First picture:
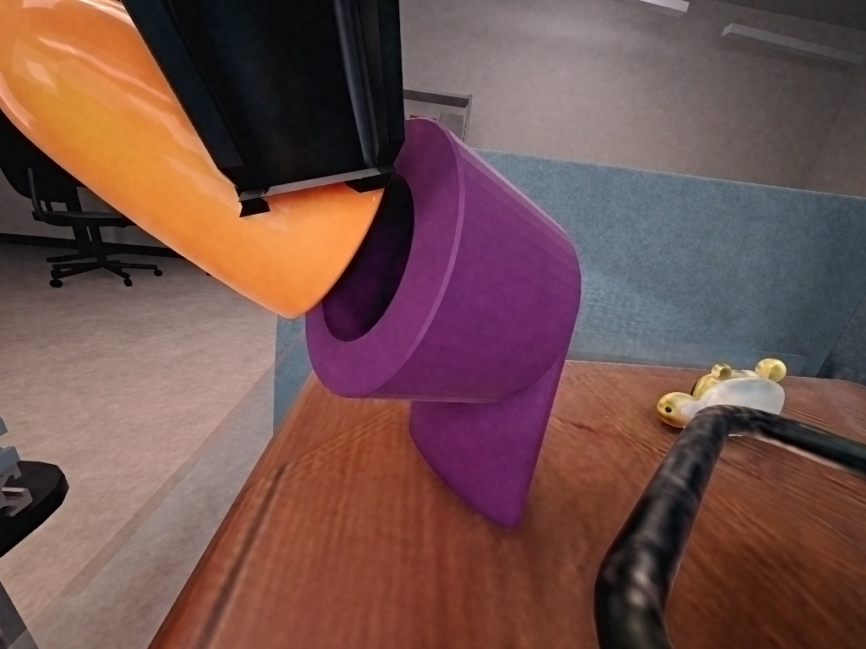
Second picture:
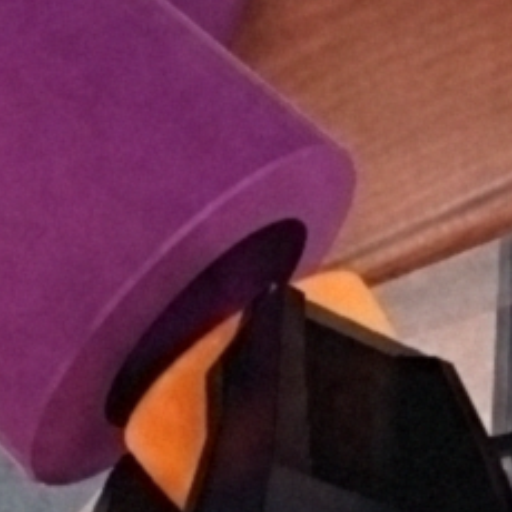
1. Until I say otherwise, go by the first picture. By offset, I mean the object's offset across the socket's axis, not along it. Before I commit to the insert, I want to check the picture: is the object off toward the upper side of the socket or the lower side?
It's off toward the upper side in the picture.
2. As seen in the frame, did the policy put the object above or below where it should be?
Above
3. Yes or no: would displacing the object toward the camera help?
No
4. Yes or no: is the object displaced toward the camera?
Yes
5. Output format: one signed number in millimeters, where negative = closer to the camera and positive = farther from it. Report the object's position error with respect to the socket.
-1.5
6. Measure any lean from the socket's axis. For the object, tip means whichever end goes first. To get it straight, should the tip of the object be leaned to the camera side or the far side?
Lean it 5° to the far side.
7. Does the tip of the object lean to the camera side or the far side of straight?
It leans to the camera side, by 5°.
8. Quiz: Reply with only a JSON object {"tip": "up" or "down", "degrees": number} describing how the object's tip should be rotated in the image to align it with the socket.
{"tip": "up", "degrees": 11}
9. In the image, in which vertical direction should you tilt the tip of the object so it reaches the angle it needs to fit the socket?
Up
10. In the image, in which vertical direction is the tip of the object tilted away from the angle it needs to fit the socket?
Down
